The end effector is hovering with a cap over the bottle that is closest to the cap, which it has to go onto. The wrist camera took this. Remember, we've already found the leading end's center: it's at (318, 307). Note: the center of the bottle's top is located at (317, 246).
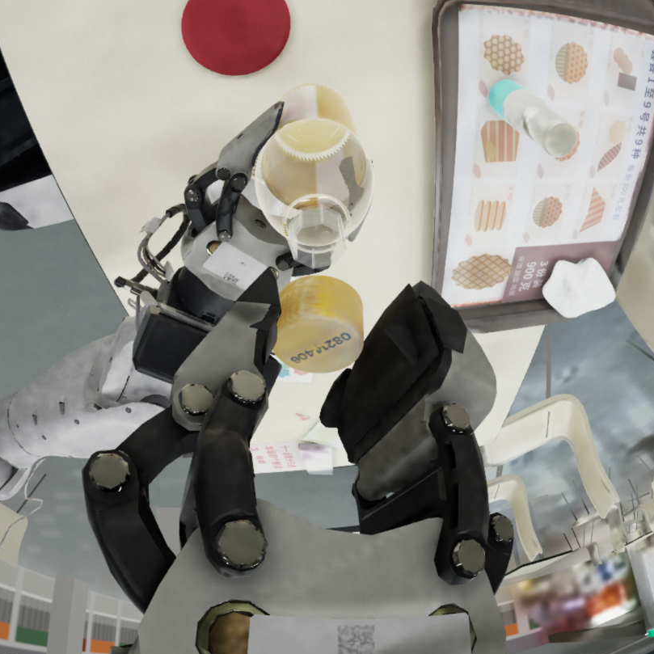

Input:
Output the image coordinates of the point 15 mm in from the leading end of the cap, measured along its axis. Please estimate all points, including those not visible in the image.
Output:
(317, 342)
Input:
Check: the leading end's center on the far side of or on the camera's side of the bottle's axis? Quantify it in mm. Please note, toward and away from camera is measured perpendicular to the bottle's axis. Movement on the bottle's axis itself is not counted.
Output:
camera's side, 3 mm
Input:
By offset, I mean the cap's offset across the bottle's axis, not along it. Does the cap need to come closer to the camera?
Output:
No.
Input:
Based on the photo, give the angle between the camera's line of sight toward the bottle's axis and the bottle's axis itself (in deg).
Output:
36.1°
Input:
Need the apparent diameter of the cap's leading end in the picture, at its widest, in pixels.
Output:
88 px
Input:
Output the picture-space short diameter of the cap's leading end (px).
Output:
62 px
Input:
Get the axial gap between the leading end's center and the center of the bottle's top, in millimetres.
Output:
38 mm
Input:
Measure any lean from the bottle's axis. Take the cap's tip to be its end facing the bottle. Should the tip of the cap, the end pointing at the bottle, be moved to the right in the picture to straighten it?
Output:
No
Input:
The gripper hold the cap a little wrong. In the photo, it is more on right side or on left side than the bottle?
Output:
Left side
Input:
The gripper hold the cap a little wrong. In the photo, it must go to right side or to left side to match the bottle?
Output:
Right side
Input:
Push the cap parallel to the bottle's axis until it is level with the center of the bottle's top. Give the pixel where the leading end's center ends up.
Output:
(315, 240)
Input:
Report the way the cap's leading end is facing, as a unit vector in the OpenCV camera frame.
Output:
[0.05, -0.72, 0.69]
